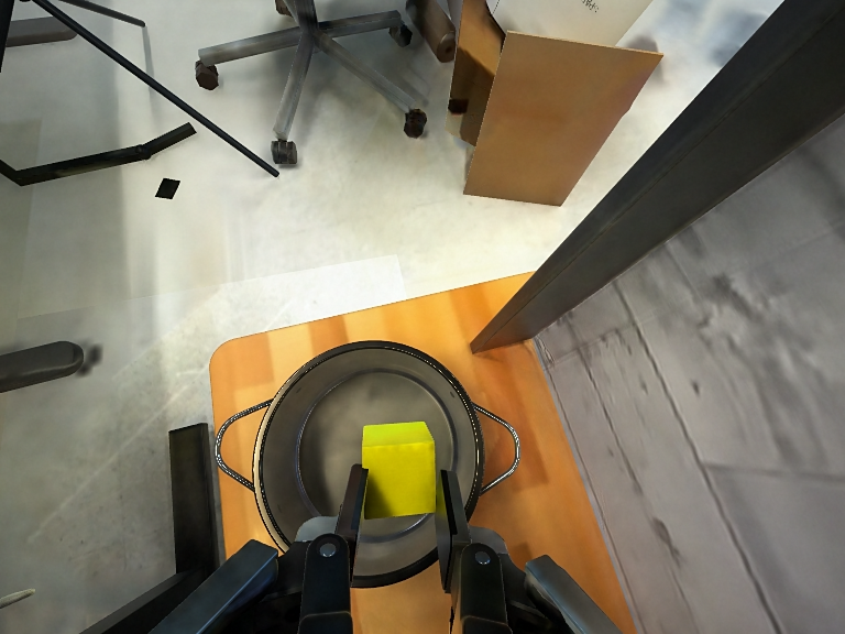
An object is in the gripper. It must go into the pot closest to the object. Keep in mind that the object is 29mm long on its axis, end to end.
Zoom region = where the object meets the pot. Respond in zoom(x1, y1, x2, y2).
zoom(130, 184, 580, 634)
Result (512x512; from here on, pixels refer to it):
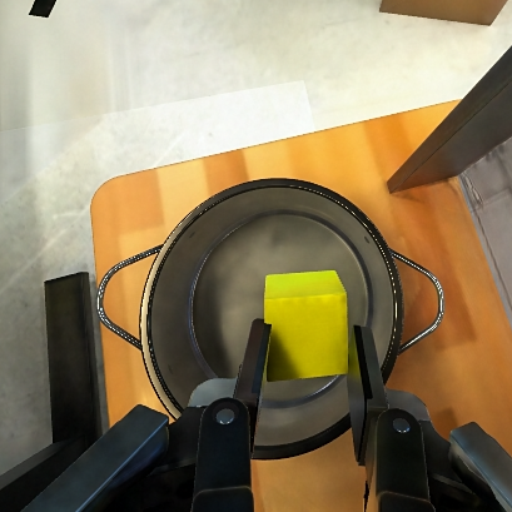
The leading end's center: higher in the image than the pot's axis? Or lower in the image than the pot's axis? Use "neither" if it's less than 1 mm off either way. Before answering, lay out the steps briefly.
Leading end at (302, 306), pot at (274, 304)
Gap along the axis ≈ 31.5 mm
Pushed straight in, it lands at (302, 303)
Its miss has a component of 0.4 px toward the top of the picture
Scale that way ≈ 2.16 px/mm
Offset = 0.4 / 2.16 = 0.2 mm
Answer: neither
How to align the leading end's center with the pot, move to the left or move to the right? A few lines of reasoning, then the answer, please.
Leading end at (302, 306), pot at (274, 304)
Gap along the axis ≈ 31.5 mm
Pushed straight in, it lands at (302, 303)
Its miss has a component of 27.9 px to the right
Scale that way ≈ 2.03 px/mm
Offset = 27.9 / 2.03 = 13.7 mm
Answer: Left
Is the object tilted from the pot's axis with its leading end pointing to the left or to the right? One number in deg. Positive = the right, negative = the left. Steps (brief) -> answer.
Leading end at (302, 306)
20 mm back along its center line: (305, 326)
If it were straight, that would be at (301, 308)
The difference has a component of 4.2 px to the right
At about 2.68 px/mm, that's 4.2 / 2.68 = 1.6 mm
Its rear end leans asin(1.6 / 20) = 5° that way, so its leading end points to the left
Answer: -5
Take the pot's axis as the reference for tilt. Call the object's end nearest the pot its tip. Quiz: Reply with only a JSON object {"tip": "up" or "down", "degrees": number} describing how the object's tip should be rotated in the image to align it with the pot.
{"tip": "down", "degrees": 19}
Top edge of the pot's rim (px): (279, 186)
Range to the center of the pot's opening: 21.6 cm
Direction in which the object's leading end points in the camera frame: [-0.14, 0.00, 0.99]
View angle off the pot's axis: 4 degrees
